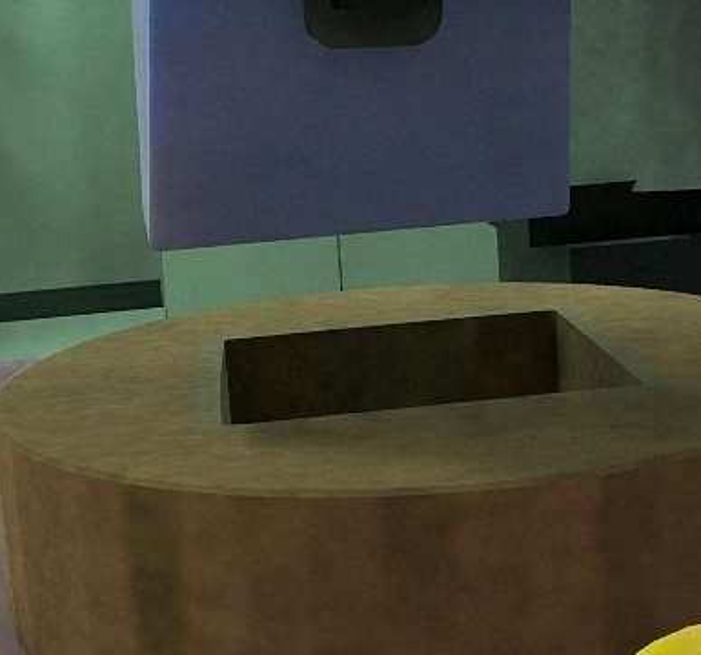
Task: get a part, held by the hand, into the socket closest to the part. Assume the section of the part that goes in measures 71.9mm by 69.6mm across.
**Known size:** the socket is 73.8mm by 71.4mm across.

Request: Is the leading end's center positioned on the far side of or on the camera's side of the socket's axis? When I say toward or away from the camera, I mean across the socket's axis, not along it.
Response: Camera's side
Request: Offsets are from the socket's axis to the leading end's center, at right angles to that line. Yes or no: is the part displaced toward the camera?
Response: Yes
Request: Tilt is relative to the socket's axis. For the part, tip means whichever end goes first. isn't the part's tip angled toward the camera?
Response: no
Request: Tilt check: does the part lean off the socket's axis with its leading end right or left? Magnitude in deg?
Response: 2° left
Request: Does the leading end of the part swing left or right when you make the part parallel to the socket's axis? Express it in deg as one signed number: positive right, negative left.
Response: 2
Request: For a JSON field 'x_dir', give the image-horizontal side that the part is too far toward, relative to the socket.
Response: left
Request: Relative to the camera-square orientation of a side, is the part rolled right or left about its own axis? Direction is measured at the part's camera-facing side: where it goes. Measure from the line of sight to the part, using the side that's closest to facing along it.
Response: Right
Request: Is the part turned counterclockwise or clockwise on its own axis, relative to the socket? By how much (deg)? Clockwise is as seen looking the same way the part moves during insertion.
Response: 4° counterclockwise
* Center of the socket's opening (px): (409, 360)
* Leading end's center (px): (333, 193)
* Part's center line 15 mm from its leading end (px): (330, 113)
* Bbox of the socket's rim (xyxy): [215, 309, 649, 425]
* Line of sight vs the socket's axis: 77°
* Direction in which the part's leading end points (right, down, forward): [0.05, 0.95, 0.30]
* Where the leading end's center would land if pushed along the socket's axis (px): (345, 368)
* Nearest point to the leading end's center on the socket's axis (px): (398, 187)
